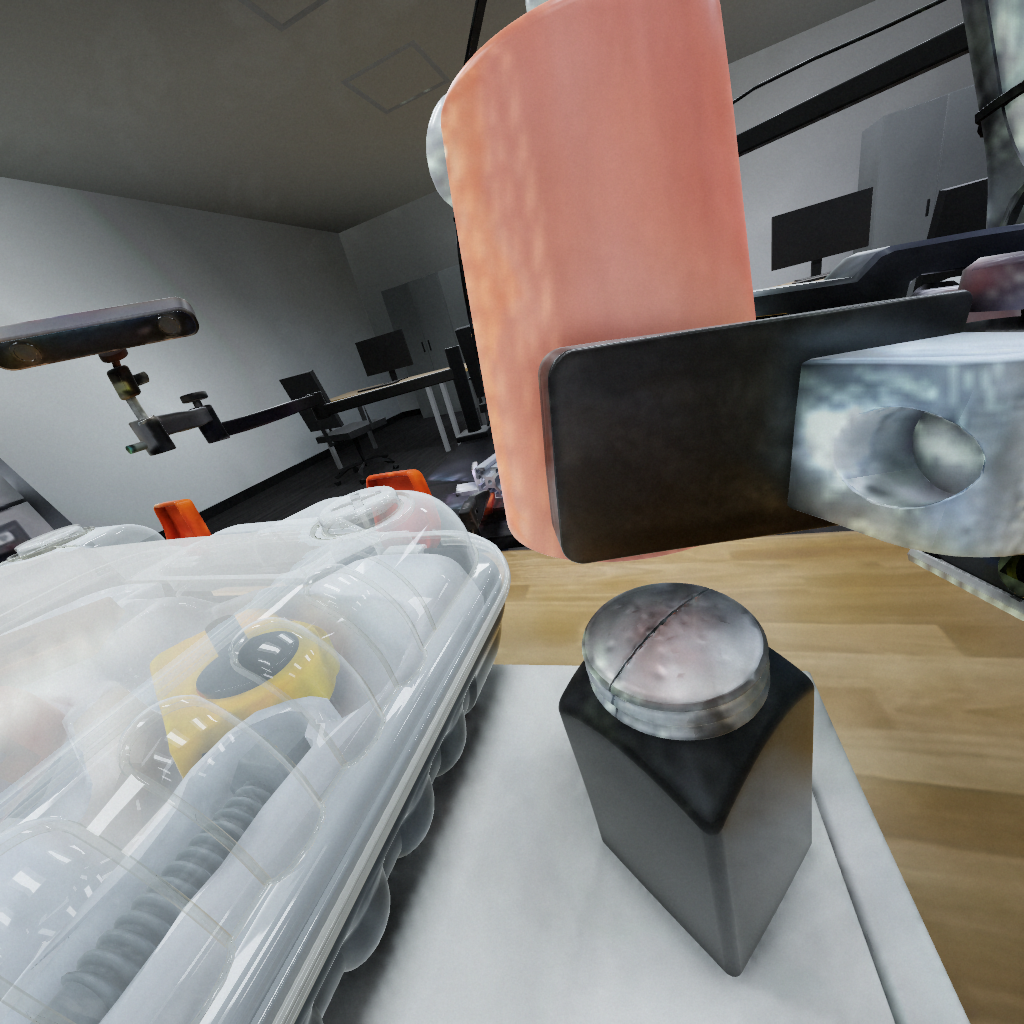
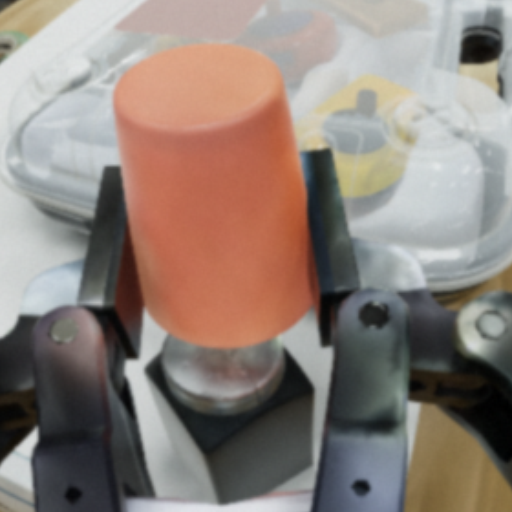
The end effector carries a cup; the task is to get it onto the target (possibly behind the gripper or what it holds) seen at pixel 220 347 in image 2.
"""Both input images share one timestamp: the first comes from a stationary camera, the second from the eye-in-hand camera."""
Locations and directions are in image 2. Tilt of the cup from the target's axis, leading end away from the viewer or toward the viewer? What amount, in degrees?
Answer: 0 degrees
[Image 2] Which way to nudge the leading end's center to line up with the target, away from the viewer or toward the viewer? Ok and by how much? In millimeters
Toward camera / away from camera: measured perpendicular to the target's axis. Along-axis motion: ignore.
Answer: 3 mm toward
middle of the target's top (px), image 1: (672, 620)
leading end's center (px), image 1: (628, 493)
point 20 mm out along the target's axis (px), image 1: (661, 520)
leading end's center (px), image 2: (229, 277)
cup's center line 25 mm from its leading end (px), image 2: (215, 195)
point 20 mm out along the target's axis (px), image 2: (211, 299)
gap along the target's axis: 24 mm
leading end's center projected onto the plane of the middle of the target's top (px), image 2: (237, 336)
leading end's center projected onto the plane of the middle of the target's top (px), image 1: (645, 609)
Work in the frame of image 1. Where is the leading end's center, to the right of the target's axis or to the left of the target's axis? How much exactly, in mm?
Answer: 4 mm left
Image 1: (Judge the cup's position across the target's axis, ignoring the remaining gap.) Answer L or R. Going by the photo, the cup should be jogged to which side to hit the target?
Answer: R
